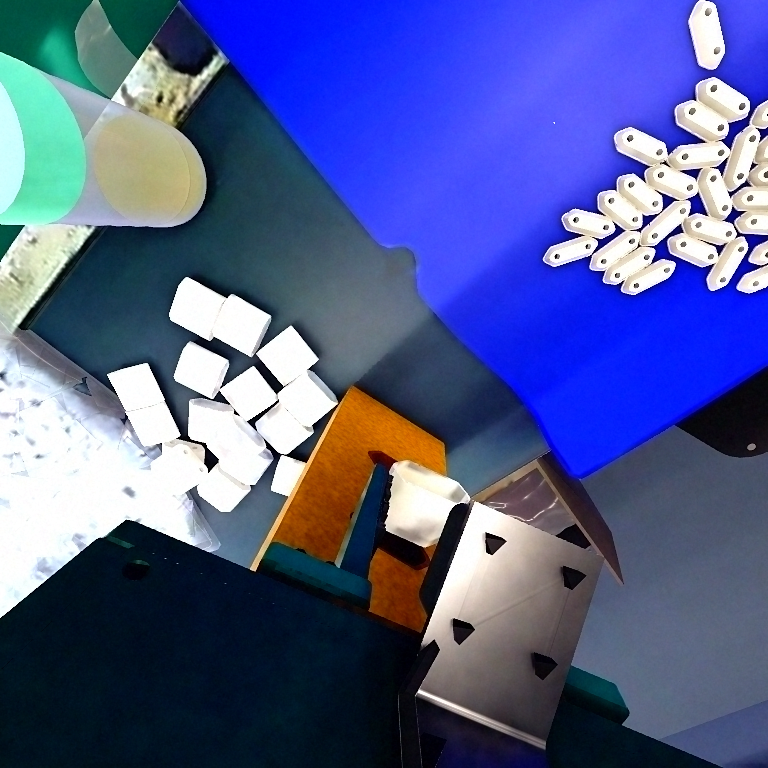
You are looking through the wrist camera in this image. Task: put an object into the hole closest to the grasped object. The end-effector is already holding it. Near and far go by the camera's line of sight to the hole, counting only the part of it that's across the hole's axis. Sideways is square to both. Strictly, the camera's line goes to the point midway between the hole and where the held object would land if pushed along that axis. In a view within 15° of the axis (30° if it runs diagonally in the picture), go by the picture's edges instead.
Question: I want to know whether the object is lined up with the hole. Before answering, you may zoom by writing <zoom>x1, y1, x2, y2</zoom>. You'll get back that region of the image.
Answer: <zoom>320, 450, 460, 590</zoom>
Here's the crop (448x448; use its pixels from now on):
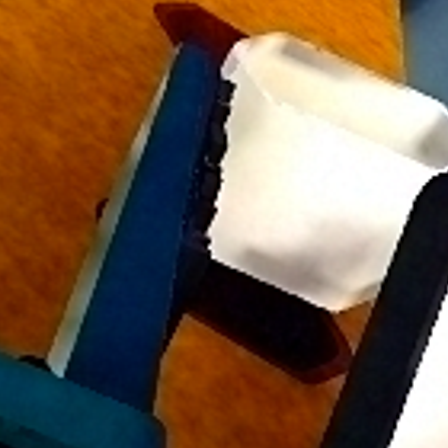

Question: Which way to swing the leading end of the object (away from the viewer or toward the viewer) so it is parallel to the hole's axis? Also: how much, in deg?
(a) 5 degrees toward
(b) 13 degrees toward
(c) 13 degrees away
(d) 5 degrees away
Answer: b

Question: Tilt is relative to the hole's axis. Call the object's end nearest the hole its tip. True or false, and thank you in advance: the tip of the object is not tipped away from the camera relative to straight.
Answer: False

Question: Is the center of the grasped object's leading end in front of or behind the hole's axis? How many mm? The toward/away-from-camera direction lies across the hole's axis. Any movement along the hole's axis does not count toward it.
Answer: 0 mm

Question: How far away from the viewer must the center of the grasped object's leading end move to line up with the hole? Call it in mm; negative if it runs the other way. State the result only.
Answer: 0

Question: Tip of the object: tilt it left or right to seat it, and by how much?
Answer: Left by 4°

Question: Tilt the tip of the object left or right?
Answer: Left
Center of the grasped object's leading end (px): [264, 243]
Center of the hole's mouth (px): [226, 284]
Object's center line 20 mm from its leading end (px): [322, 155]
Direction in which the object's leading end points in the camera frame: [-0.37, 0.77, 0.52]
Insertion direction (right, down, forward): [-0.53, 0.77, 0.34]
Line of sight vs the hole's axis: 54 degrees
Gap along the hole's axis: 10 mm
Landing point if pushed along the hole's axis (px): [227, 286]
